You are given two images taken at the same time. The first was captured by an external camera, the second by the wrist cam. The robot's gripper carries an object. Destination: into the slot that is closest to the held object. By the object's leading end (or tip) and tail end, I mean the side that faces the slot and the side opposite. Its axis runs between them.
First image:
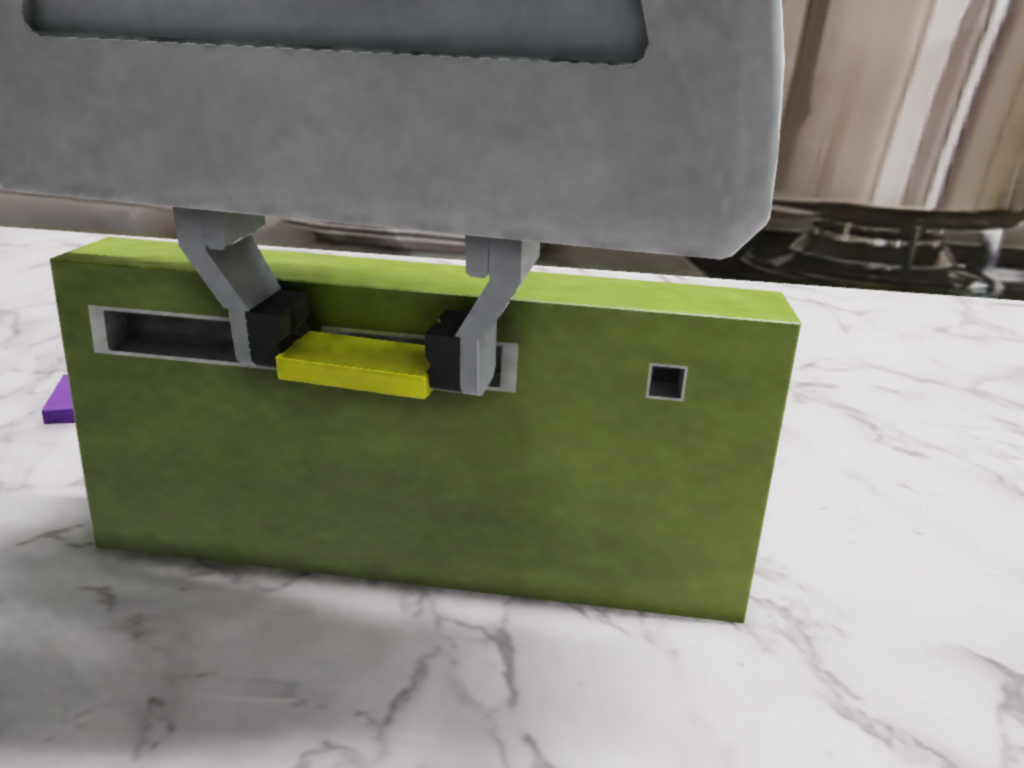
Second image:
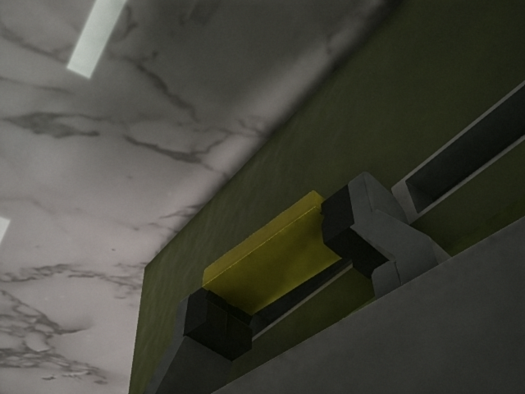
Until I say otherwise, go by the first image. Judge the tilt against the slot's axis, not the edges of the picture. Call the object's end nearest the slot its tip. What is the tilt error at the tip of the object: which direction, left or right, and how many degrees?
Right, 7.3°

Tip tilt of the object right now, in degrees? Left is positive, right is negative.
-7.3°

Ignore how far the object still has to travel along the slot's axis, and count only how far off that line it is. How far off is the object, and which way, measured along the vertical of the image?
5 mm toward the top

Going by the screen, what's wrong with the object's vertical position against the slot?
It's high

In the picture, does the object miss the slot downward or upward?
It misses upward in the picture.

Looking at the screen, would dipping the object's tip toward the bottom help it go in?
Yes

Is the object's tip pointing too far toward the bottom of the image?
No

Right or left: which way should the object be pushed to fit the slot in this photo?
It should be pushed to the right.

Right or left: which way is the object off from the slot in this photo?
It's off to the left.

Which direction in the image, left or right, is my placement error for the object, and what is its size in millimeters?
Left, 10 mm
